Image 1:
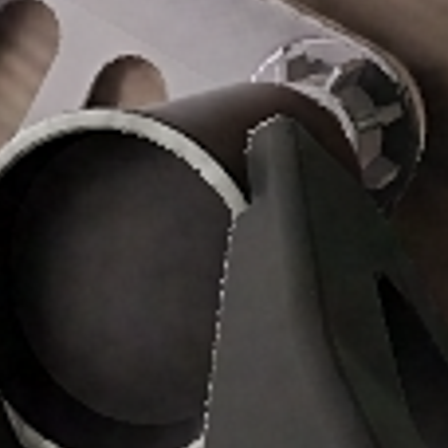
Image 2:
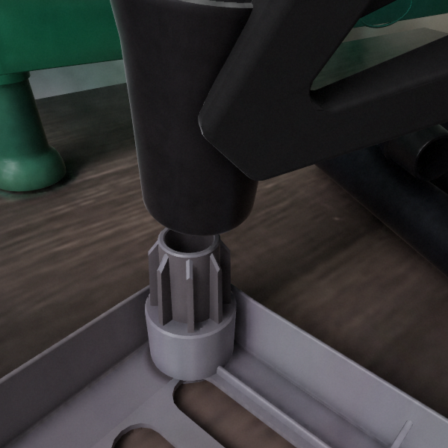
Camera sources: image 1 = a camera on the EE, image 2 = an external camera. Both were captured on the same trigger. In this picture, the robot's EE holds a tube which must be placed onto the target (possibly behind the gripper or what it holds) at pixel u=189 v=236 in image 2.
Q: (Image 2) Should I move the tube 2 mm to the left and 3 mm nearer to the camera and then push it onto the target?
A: Not yet. That move goes the wrong way. Swing the tube's back end 3° to the left and 7° further from the camera, pivoting on its leading end. Shift the tube 2 mm to the left and 3 mm further from the camera. Then slide it straight on.
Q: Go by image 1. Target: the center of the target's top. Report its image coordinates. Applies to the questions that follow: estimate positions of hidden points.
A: [299, 147]
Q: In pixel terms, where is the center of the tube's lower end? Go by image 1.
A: [264, 187]
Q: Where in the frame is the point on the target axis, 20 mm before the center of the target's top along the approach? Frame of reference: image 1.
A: [263, 165]
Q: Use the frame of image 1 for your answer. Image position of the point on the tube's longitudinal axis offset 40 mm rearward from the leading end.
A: [104, 295]
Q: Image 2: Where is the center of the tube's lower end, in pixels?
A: [199, 201]
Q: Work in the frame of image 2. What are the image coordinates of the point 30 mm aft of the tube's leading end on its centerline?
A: [205, 48]
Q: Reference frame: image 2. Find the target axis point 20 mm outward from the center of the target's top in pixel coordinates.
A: [185, 154]
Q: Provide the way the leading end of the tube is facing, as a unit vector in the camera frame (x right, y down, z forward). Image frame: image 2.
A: [-0.13, 0.64, 0.76]
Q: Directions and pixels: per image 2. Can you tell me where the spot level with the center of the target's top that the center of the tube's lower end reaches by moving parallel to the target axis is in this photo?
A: [200, 243]
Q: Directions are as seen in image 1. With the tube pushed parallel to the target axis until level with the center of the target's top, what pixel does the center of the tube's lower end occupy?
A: [284, 175]
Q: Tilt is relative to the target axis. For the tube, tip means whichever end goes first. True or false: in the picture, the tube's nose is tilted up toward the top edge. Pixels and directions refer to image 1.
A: True
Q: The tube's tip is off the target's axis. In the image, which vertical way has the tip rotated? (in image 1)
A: Up
